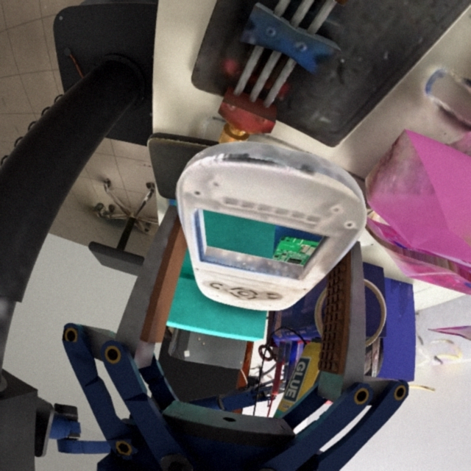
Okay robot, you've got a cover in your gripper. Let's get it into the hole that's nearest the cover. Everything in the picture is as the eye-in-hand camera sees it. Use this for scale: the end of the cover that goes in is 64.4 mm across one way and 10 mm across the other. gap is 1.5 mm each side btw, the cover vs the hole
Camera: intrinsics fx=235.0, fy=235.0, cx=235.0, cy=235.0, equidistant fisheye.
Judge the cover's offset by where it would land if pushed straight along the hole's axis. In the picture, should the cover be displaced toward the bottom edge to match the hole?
No

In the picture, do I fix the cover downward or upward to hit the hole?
Fix it upward in the picture.

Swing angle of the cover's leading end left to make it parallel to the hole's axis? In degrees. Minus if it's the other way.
0

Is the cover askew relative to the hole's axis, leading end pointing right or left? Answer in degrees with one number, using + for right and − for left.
0

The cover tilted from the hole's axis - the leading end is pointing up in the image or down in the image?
Down

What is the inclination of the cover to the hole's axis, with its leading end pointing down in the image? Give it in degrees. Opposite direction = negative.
6

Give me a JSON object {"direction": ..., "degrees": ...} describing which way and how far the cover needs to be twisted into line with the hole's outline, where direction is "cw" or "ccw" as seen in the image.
{"direction": "ccw", "degrees": 2}
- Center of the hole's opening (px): [209, 275]
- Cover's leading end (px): [243, 302]
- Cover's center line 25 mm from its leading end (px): [247, 291]
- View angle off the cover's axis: 18°

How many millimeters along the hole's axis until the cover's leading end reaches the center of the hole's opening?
Can't tell exactly at this size: probably 0 to 9 mm. A closer look would settle it.
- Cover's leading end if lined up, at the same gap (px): [209, 273]
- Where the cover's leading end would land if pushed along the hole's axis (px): [243, 303]
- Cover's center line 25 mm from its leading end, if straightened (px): [248, 294]
